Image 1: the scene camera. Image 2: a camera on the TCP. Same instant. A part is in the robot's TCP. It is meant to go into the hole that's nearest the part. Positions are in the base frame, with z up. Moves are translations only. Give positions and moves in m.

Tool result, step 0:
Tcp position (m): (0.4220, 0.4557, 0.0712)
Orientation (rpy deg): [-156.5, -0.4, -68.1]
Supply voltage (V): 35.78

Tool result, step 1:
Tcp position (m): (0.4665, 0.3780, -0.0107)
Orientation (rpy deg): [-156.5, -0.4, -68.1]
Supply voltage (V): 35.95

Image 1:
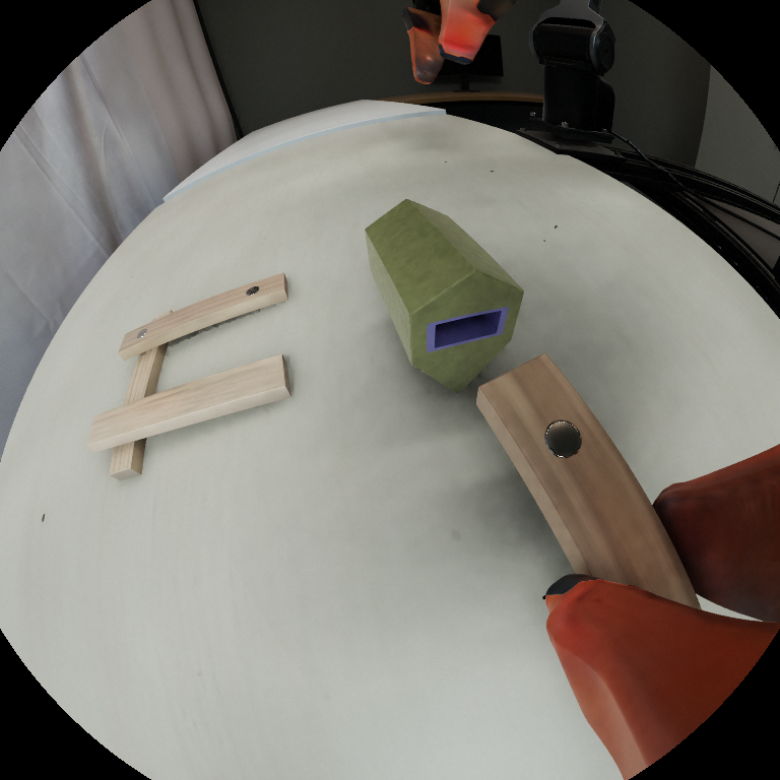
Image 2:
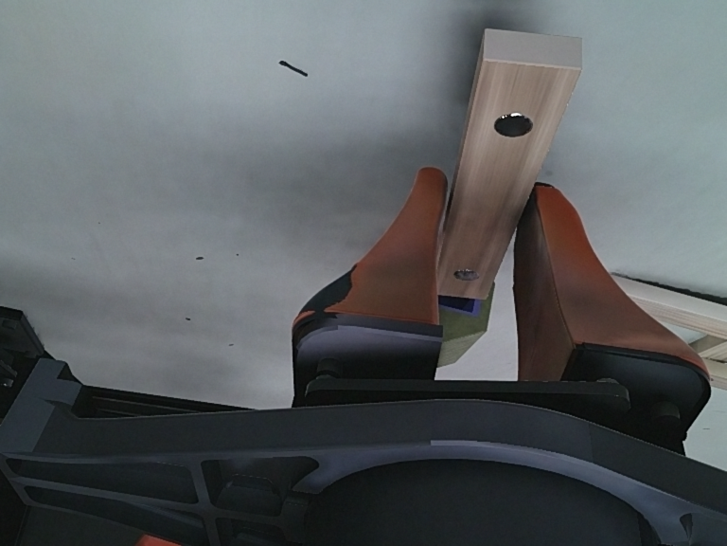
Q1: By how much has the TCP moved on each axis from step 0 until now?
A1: (0.0445, -0.0777, -0.0819)

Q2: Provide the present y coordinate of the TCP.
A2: 0.3780

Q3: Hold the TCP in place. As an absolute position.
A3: (0.4665, 0.3780, -0.0107)

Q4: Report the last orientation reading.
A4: [-156.5, -0.4, -68.1]
